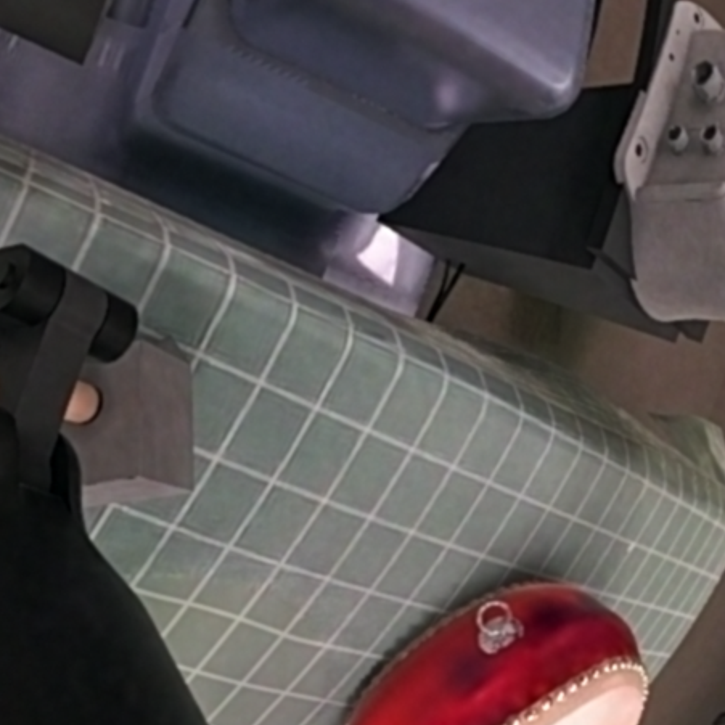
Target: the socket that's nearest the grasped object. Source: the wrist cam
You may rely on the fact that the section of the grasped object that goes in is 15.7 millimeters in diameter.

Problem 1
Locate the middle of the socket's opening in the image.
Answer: (87, 404)

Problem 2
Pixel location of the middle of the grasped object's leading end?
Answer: (86, 404)

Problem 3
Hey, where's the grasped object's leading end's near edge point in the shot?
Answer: (99, 409)

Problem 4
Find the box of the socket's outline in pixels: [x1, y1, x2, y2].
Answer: [71, 384, 103, 424]

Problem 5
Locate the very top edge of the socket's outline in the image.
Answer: (95, 385)

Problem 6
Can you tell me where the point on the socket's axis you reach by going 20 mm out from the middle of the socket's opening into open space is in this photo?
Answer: (53, 391)

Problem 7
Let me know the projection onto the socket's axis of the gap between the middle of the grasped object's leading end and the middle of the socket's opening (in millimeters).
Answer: 2.1 mm

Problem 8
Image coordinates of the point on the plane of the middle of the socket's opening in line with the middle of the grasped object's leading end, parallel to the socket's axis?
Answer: (90, 405)

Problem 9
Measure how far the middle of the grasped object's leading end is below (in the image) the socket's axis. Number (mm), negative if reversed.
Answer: 0.0

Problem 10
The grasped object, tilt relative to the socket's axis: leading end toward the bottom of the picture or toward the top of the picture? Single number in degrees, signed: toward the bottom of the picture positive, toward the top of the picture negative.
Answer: -3

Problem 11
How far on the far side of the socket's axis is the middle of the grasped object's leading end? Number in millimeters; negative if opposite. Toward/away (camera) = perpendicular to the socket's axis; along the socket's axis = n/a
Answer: -1.8

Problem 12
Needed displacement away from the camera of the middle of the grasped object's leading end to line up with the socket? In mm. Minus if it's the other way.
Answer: 1.8
